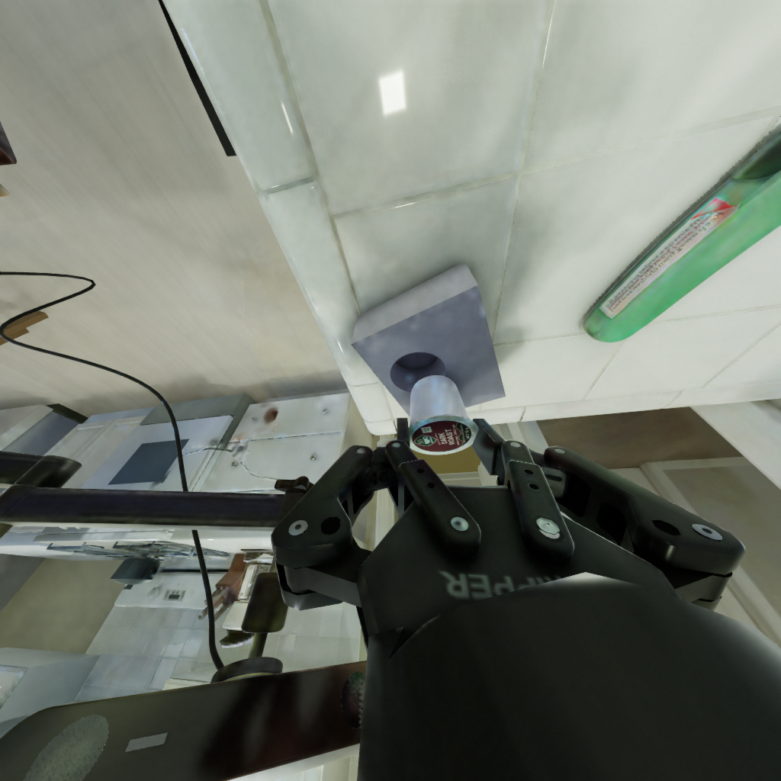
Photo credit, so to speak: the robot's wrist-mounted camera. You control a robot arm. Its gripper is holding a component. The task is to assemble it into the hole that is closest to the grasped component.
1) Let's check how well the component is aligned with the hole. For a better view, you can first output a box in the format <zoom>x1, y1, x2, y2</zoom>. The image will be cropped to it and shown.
<zoom>330, 320, 480, 470</zoom>
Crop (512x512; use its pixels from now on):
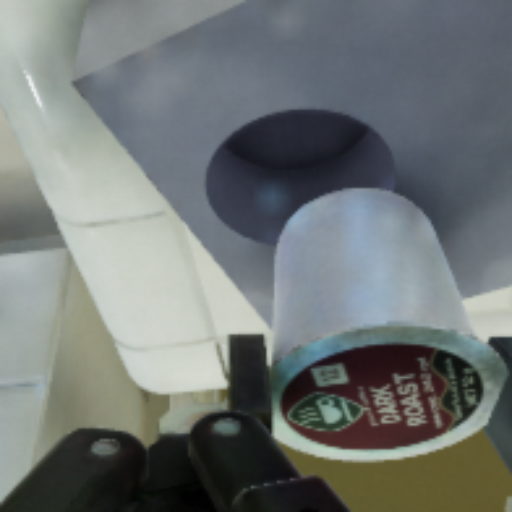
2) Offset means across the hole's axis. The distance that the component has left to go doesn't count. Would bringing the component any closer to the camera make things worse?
No
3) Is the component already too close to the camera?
No
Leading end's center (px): [352, 237]
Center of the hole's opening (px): [299, 184]
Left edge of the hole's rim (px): [207, 196]
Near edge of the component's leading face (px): [347, 184]
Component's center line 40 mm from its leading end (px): [375, 377]
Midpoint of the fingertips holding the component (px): [370, 372]
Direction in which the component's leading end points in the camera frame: [0.01, -0.73, 0.69]
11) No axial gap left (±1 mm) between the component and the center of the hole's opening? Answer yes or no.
Yes
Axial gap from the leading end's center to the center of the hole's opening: 0.4 mm
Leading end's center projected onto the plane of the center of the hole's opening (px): [352, 236]
